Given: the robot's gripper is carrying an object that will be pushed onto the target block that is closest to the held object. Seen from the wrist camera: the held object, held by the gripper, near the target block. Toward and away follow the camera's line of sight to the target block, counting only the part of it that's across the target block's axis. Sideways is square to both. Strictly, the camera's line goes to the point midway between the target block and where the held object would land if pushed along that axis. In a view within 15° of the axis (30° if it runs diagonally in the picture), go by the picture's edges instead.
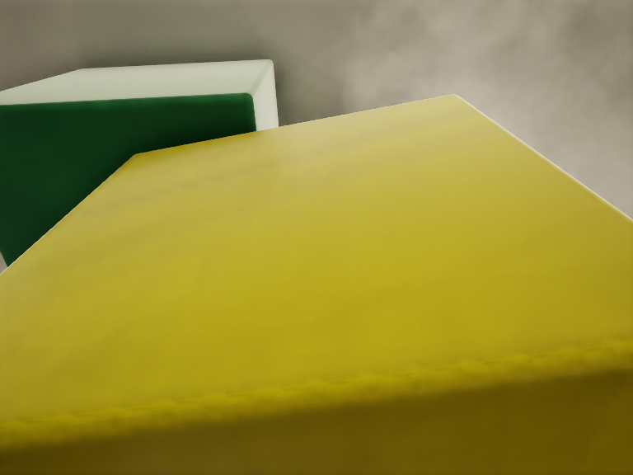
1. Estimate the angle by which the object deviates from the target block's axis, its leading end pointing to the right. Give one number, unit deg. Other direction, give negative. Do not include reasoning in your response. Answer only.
1
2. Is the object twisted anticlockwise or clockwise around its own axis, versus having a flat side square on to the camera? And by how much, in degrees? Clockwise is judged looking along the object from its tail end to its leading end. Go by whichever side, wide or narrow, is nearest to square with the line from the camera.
10° anticlockwise
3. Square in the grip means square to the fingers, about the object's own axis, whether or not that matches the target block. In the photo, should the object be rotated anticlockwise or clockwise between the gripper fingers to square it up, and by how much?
It should be rotated 9° clockwise between the fingers.
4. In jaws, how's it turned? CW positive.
-9°
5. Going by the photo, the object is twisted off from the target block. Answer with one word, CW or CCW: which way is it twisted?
CCW
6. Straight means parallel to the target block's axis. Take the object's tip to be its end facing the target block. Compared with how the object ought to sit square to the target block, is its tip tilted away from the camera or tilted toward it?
Toward it
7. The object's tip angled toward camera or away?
toward
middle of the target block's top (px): [131, 242]
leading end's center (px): [319, 260]
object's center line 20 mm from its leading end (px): [320, 341]
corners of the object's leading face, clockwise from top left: [131, 153], [458, 91], [462, 342], [225, 375]
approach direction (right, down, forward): [-0.02, -0.48, 0.88]
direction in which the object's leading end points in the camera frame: [0.00, -0.50, 0.87]
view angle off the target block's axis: 36°
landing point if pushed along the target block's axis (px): [318, 249]
